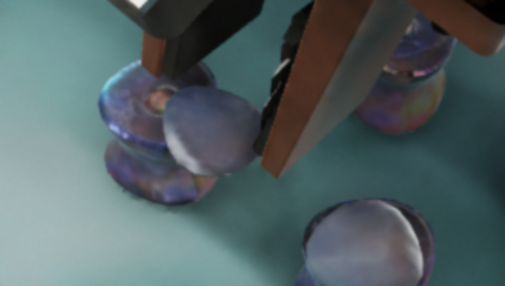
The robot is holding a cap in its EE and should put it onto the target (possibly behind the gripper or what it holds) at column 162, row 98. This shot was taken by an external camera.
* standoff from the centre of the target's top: 3 mm
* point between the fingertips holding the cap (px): [255, 78]

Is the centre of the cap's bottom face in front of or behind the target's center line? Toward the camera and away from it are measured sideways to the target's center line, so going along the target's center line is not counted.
in front
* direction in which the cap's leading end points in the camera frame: [-0.16, 0.58, 0.80]
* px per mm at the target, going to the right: 5.3
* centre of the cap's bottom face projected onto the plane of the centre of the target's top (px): [213, 140]

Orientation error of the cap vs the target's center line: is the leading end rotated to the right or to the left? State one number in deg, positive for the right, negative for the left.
-9
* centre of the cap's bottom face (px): [213, 132]
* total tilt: 9 deg
